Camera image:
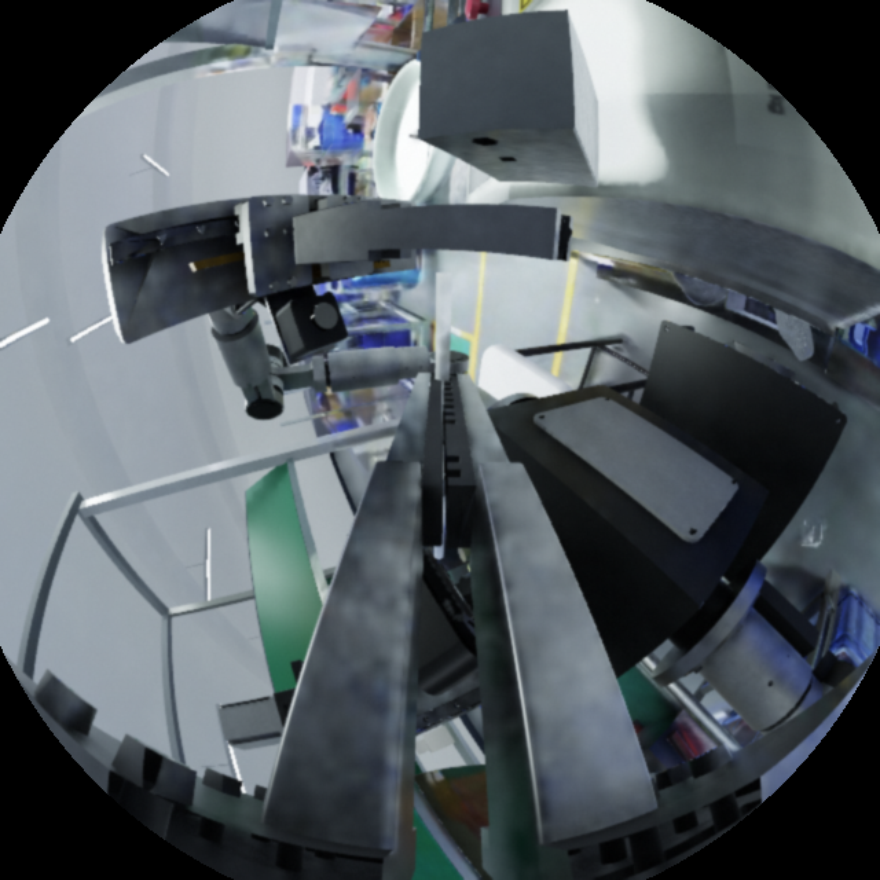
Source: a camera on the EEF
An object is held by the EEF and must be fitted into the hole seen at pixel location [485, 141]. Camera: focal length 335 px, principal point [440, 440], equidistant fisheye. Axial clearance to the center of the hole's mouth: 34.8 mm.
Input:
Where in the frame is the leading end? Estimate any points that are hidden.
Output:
[444, 272]

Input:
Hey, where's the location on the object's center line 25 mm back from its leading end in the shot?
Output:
[442, 366]

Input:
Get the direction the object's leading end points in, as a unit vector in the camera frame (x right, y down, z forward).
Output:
[0.01, -0.83, -0.56]

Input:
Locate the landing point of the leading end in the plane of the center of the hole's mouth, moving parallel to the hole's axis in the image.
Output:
[447, 139]

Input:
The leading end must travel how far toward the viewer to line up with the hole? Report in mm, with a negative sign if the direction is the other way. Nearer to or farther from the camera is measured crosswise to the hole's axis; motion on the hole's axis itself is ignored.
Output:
-0.8

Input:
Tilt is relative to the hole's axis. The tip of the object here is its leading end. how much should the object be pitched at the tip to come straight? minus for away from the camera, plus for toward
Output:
-2.3°

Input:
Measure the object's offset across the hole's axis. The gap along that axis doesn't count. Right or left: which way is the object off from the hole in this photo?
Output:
It's off to the left.

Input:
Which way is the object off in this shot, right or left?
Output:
It's off to the left.
